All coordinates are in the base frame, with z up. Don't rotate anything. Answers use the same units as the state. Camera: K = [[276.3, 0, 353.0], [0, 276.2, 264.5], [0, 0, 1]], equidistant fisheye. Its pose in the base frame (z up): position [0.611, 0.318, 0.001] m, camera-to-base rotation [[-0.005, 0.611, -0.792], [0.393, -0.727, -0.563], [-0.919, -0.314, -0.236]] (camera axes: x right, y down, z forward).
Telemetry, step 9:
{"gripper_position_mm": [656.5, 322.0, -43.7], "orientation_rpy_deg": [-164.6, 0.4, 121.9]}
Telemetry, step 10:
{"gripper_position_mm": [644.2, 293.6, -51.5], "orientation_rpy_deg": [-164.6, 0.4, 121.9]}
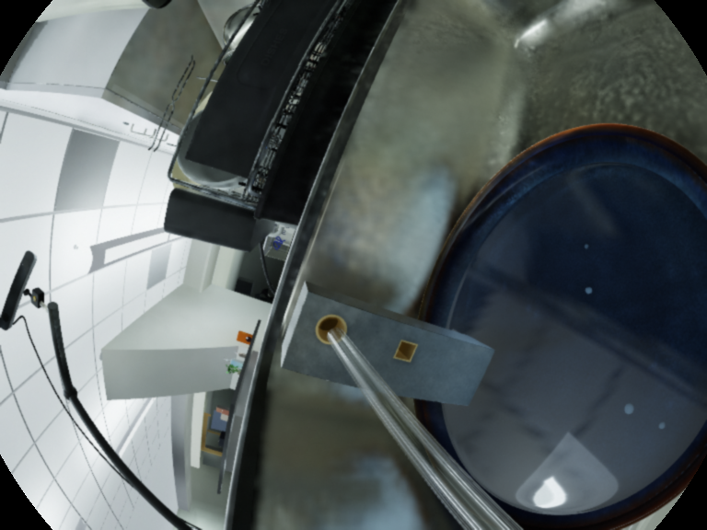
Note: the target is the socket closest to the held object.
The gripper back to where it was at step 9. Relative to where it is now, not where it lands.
[12.3, 28.4, 7.8]
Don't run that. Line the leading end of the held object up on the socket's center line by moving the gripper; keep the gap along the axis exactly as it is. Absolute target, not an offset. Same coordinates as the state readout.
[643.2, 295.1, -49.0]
